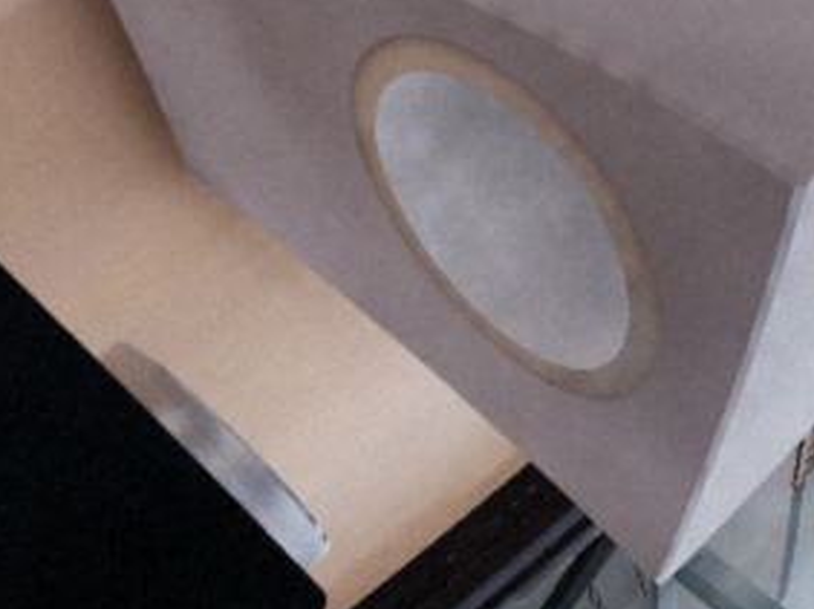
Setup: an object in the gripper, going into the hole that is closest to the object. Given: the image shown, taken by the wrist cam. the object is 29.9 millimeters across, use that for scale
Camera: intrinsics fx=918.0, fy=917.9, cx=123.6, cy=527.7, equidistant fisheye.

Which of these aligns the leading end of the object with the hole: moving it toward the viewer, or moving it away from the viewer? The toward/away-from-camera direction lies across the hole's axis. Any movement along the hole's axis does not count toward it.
Toward
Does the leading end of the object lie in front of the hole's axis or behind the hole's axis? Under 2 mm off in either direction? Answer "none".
Behind
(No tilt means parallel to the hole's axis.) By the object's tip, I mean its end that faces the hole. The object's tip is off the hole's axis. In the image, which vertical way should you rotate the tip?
Down
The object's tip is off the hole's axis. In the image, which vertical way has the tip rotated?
Up
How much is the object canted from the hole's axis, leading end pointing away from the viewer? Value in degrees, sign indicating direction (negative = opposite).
0
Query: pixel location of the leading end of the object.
x=222, y=444
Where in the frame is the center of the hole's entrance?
x=494, y=226
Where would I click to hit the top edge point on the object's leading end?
x=116, y=340
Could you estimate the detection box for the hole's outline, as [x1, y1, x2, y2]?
[375, 71, 628, 368]
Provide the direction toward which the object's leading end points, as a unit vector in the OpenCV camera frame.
[0.70, -0.71, -0.03]
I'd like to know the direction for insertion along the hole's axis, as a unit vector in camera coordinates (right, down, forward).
[0.79, -0.62, -0.02]
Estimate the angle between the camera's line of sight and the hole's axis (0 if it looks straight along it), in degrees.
62°
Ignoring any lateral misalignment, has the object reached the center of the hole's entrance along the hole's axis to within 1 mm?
No
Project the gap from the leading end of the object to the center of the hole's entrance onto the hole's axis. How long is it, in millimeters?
30 mm
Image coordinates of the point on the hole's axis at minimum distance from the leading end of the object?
x=236, y=426
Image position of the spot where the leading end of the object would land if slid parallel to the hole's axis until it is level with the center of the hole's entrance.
x=443, y=272
